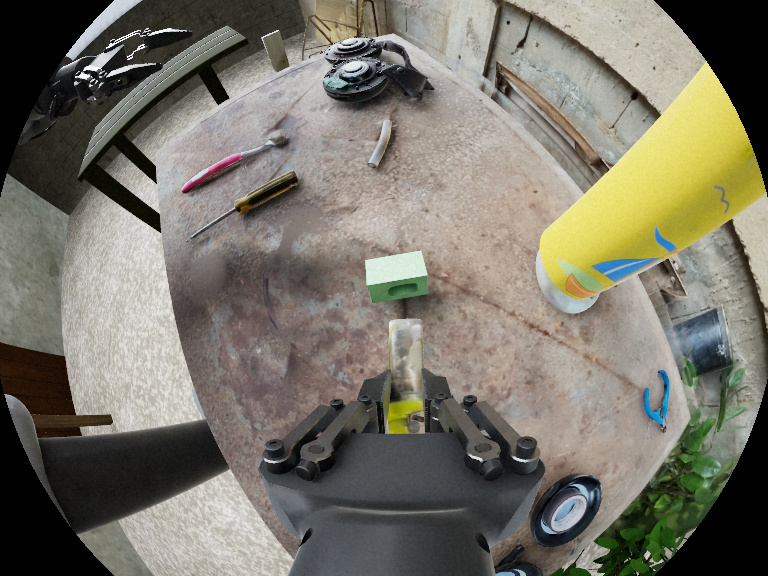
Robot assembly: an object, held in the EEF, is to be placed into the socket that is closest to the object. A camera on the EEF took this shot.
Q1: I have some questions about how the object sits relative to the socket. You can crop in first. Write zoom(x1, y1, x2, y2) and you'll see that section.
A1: zoom(290, 240, 510, 460)
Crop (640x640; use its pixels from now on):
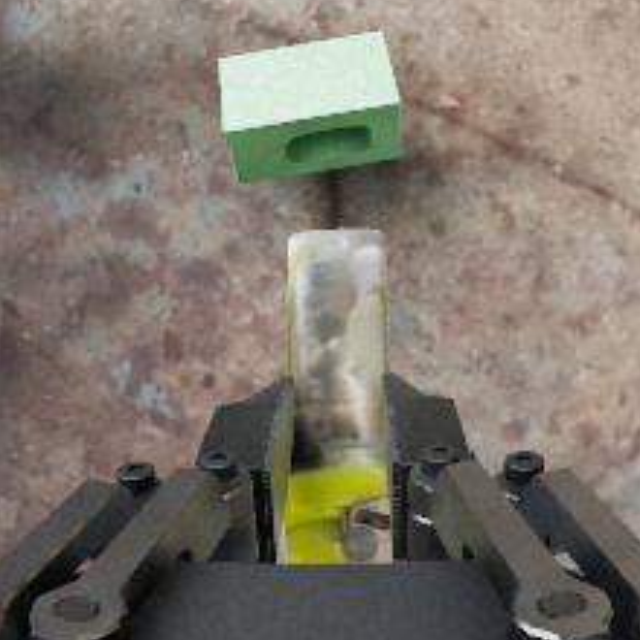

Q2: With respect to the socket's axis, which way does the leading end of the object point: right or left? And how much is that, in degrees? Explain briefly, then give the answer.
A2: Leading end at (335, 238)
50 mm back along its center line: (340, 427)
If it were straight, that would be at (362, 421)
The difference has a component of 23.1 px left
At about 4.44 px/mm, that's 23.1 / 4.44 = 5.2 mm
Its tail end leans asin(5.2 / 50) = 6° that way, so its leading end points right
So: Right, 6°

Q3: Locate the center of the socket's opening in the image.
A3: (329, 145)

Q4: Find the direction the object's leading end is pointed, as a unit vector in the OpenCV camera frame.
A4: [0.01, -0.81, 0.59]

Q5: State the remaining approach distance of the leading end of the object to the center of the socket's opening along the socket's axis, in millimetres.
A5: 30.5 mm

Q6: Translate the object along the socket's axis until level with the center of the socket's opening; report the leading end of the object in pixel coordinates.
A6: (320, 147)
